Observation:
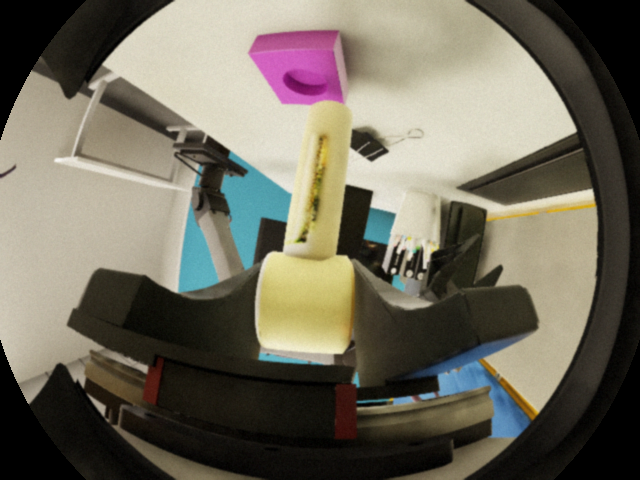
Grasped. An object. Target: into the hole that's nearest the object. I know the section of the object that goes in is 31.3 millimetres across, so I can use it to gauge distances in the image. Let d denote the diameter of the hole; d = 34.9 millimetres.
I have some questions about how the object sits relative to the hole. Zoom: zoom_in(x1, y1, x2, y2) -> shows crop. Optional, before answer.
zoom_in(210, 0, 470, 260)
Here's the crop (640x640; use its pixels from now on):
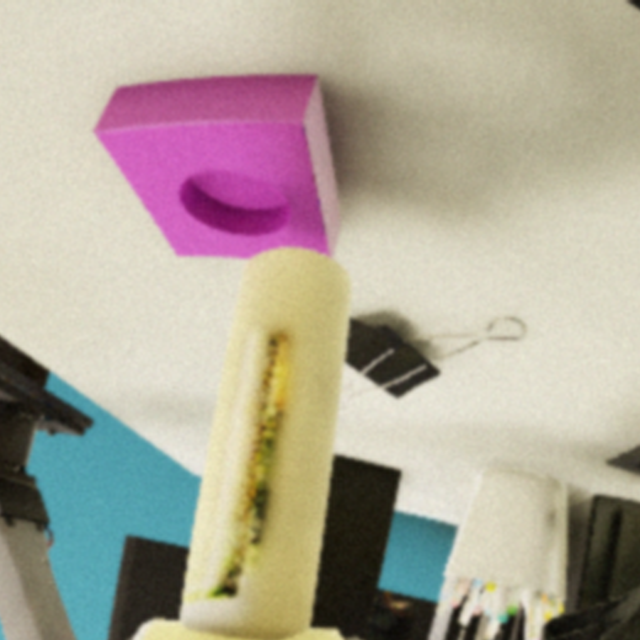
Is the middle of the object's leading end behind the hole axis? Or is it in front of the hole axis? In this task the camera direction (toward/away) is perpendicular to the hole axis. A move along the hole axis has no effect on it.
in front
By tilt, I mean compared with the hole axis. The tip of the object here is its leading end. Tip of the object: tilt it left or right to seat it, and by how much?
Right by 5.6°
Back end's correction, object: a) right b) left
b
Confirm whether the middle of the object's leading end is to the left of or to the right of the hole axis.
right
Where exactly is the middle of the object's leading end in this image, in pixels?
(295, 274)
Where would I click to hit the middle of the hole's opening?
(234, 204)
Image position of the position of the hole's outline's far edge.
(229, 233)
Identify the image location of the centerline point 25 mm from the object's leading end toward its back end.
(287, 350)
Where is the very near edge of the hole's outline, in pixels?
(240, 171)
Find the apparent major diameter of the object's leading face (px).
104 px
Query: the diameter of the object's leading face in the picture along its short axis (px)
57 px
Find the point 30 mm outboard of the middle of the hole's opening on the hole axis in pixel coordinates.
(210, 284)
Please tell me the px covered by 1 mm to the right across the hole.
3.3
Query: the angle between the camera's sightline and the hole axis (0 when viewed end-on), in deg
55.1°
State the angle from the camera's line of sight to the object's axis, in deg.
55.1°
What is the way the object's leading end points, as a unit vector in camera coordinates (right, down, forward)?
[0.10, -0.99, 0.05]
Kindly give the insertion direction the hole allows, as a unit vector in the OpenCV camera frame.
[0.21, -0.98, -0.04]
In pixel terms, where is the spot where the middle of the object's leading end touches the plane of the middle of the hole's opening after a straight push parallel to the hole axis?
(311, 209)
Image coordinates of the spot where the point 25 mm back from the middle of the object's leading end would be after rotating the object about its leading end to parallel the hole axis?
(277, 351)
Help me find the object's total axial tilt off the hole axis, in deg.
8.2°
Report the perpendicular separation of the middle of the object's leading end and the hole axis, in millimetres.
23.9 mm
